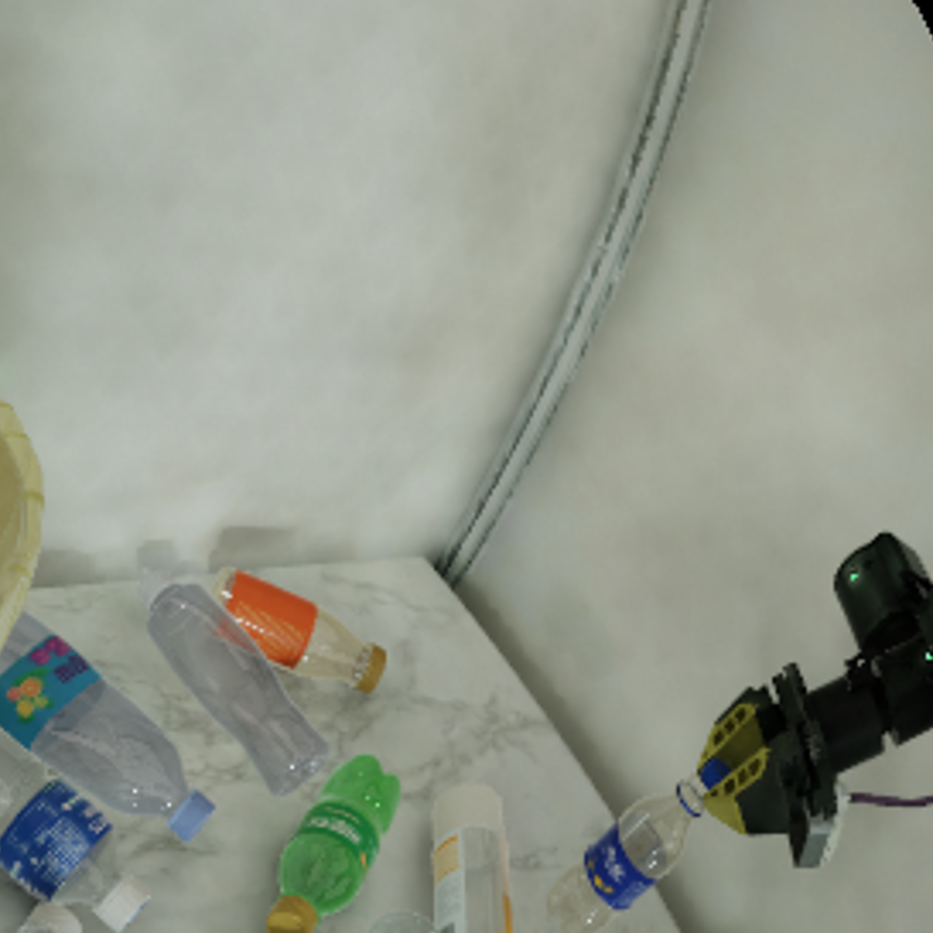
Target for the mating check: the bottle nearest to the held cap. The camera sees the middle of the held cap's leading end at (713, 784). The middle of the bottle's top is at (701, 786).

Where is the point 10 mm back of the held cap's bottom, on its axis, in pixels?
(722, 775)
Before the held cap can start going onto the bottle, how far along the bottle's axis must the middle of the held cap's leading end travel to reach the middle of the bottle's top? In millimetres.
Hard to tell from this far: probably 0 to 33 mm. A closer look would help.
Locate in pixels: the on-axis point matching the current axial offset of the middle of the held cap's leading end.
(708, 779)
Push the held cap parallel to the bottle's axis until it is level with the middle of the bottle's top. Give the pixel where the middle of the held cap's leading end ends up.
(706, 791)
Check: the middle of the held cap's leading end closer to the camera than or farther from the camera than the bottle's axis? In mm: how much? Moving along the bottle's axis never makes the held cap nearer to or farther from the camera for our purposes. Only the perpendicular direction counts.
Hard to tell from this view: probably between 19.0 mm closer and 5.0 mm farther. A closer look or another angle would help.
